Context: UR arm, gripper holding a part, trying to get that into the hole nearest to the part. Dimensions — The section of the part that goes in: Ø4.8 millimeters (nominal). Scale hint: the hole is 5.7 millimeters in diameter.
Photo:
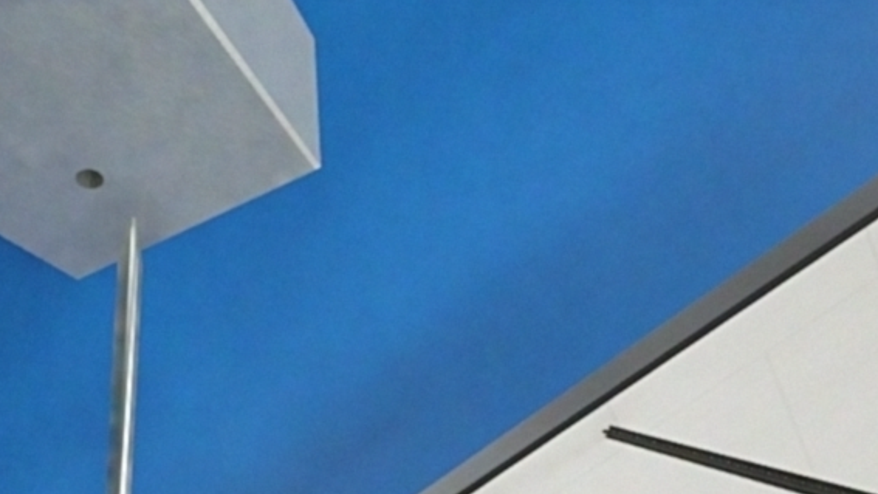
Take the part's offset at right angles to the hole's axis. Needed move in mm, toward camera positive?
1.8 mm
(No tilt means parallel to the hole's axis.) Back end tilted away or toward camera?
away
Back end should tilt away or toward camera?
toward
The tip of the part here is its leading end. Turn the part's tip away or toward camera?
away
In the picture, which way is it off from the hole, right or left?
right
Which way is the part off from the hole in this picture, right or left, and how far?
Right, 8.8 mm
